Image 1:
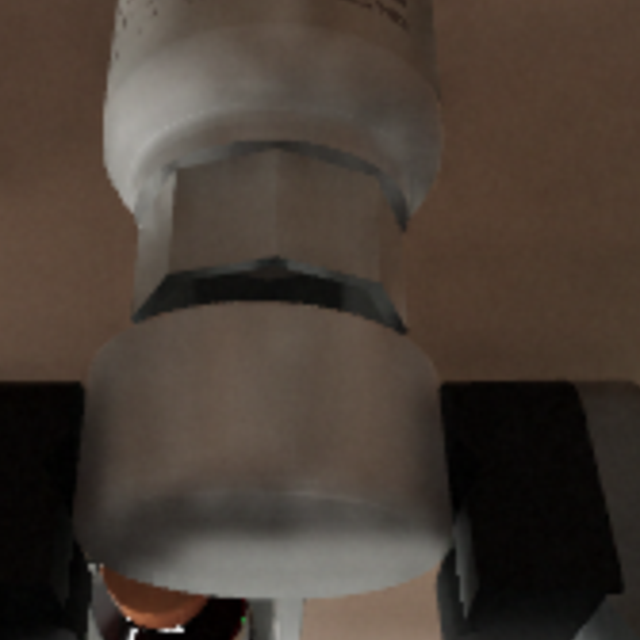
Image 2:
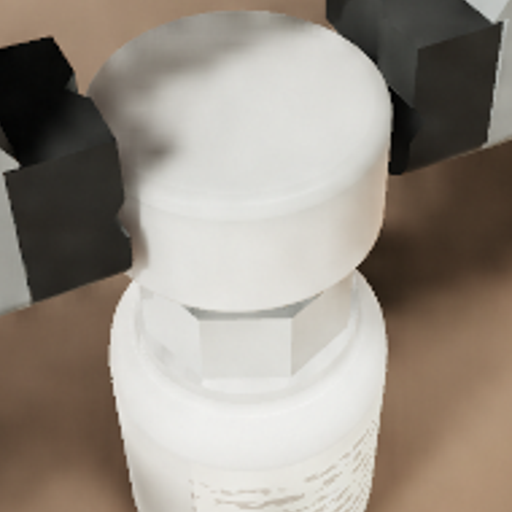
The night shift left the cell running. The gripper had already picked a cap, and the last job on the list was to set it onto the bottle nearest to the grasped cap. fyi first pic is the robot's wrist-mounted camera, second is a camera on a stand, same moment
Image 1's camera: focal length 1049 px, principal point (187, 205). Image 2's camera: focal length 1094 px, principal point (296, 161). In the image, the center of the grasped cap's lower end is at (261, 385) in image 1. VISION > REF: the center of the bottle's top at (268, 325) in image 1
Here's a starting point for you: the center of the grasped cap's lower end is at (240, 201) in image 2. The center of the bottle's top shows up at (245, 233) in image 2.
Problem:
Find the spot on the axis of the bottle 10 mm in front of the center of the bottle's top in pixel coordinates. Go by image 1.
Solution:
(266, 433)
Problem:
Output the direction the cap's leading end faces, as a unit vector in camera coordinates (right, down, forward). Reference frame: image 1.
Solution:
[0.05, -0.82, 0.57]
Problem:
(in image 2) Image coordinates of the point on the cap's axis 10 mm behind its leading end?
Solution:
(238, 129)
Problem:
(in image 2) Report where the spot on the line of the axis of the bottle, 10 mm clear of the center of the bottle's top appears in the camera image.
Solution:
(243, 169)
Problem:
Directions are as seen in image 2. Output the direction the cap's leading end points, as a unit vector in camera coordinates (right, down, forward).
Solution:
[-0.01, 0.73, 0.69]
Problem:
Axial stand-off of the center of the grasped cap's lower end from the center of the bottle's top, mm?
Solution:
6 mm
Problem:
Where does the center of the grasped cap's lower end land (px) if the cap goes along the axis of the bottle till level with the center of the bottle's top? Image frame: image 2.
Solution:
(241, 237)
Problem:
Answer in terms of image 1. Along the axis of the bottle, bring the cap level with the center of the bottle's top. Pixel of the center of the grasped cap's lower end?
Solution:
(262, 326)
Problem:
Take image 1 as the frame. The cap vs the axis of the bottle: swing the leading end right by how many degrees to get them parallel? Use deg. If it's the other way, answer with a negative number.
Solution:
0.6
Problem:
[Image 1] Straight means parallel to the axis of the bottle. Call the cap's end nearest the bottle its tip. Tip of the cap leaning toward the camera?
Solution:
No
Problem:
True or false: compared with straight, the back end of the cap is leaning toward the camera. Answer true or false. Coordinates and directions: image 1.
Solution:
true
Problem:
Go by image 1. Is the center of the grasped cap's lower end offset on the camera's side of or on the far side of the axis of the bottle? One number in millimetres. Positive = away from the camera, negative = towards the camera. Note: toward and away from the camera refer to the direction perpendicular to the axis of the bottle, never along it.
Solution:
0
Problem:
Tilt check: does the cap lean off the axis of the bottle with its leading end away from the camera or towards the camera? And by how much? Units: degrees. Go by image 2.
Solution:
Towards, 2.1 deg
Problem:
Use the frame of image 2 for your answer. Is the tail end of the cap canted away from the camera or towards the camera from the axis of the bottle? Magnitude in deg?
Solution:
Away, 2.1 deg
